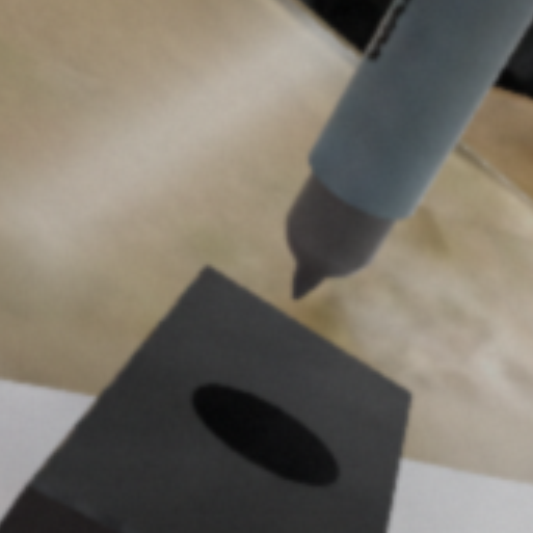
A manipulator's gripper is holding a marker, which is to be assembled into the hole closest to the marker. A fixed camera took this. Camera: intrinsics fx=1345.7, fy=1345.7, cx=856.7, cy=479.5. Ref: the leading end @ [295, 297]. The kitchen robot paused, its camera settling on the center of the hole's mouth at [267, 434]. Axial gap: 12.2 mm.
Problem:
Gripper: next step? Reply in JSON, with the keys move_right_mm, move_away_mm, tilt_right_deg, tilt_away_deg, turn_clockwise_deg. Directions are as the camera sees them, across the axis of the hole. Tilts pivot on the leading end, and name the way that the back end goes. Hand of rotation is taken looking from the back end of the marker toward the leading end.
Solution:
{"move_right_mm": 5.4, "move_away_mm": -3.9, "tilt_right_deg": 4, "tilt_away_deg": 15, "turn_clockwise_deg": 0}
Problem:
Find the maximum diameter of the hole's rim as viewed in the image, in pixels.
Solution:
168
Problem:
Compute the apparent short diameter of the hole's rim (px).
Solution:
61
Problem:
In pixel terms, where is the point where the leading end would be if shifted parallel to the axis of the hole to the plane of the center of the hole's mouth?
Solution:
[227, 392]
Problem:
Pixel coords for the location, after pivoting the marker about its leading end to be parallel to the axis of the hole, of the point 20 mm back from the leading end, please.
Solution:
[412, 135]
